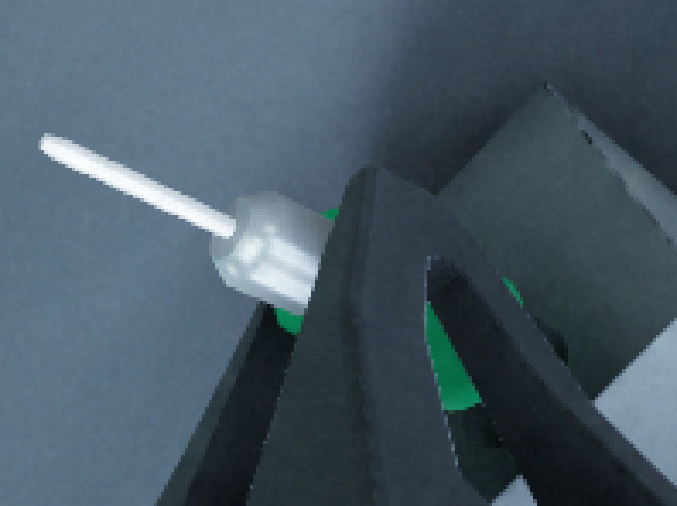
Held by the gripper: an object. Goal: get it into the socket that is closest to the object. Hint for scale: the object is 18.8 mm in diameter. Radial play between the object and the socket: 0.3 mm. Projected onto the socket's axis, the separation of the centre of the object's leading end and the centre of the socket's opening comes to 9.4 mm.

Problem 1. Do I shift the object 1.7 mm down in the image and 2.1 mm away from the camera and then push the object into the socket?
No. Tilt the object's tail end 7° up in the image, pivoting on its leading end. Then make that move, and guide it straight in.

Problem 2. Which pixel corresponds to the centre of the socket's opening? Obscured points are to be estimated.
(512,382)

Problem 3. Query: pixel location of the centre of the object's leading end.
(479,345)

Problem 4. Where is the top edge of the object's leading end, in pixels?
(513,281)

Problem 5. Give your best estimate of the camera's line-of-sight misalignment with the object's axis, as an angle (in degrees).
54°

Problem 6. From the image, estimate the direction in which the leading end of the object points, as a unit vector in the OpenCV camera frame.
[0.71, 0.41, 0.58]

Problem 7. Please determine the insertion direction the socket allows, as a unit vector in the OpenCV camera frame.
[0.66, 0.52, 0.55]

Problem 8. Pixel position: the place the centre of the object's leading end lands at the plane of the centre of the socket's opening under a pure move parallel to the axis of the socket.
(526,377)

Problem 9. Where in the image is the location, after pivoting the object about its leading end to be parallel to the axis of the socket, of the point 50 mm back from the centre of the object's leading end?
(171,138)
